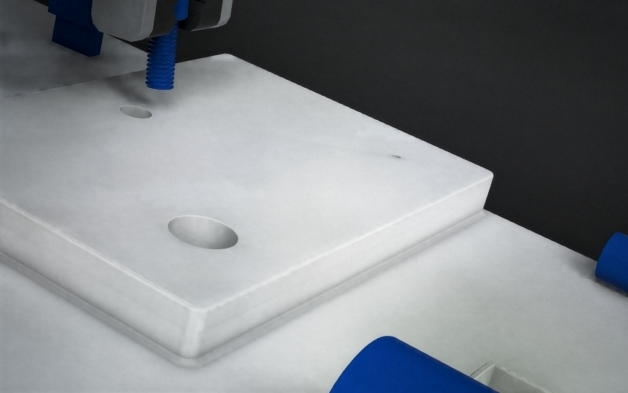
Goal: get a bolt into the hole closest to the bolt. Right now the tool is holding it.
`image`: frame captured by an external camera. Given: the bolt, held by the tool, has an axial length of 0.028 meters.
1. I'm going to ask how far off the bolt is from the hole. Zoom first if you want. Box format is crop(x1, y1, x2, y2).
crop(90, 0, 240, 150)
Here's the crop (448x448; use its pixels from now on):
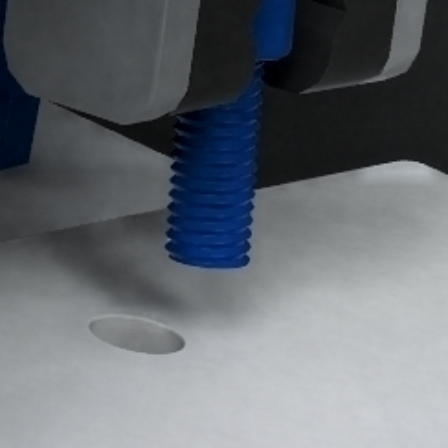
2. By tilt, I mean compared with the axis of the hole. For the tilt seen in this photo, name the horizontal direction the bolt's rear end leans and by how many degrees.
Left, 7°
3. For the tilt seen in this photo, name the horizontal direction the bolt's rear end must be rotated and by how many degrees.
Right, 7°
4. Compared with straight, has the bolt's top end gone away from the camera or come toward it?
Away
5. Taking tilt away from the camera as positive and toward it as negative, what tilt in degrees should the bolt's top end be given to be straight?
-5°
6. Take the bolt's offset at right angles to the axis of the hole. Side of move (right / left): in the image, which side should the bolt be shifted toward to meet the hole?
Left
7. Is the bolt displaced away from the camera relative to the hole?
Yes
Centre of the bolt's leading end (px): [206, 257]
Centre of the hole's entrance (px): [137, 333]
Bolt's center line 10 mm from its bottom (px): [214, 154]
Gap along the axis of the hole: 8.4 mm
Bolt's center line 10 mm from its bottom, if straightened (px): [227, 159]
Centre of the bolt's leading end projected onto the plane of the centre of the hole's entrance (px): [190, 338]
